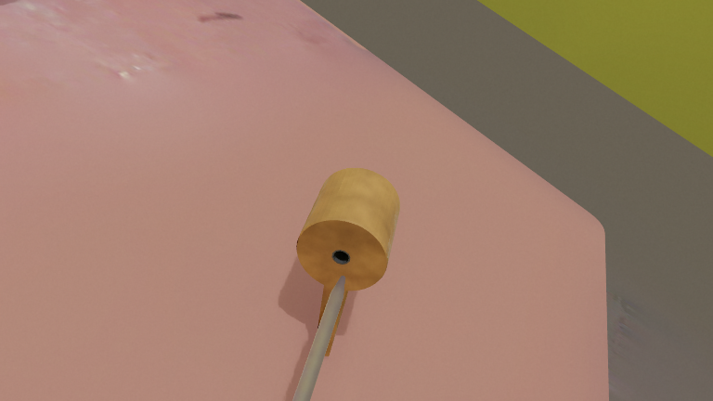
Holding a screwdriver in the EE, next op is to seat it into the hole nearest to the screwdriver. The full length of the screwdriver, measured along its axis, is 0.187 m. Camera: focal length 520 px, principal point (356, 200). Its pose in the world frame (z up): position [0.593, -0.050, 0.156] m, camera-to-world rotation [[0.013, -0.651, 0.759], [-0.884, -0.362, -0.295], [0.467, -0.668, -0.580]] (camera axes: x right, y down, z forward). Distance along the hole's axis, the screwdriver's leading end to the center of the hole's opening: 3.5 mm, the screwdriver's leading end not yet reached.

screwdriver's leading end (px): (343, 277)
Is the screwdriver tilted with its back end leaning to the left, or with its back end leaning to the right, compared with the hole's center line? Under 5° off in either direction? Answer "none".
none
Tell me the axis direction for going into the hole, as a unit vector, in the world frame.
[0.98, -0.21, 0.00]
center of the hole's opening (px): (341, 257)
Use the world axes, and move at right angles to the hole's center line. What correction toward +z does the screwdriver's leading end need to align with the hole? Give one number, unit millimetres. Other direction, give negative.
4
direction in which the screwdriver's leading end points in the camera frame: [0.21, -0.58, 0.79]
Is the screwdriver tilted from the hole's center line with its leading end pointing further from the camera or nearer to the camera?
nearer
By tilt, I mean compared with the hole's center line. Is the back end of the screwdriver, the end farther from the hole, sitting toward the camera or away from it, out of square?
Away from it
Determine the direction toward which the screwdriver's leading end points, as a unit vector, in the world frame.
[0.98, -0.21, 0.03]
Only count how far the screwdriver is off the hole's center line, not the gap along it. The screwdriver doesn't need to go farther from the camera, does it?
No, it doesn't.
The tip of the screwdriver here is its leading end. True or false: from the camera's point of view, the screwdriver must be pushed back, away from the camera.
False
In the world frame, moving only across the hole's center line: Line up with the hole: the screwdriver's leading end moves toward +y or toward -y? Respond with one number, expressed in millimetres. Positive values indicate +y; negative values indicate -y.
4
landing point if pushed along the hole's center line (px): (345, 269)
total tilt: 2°
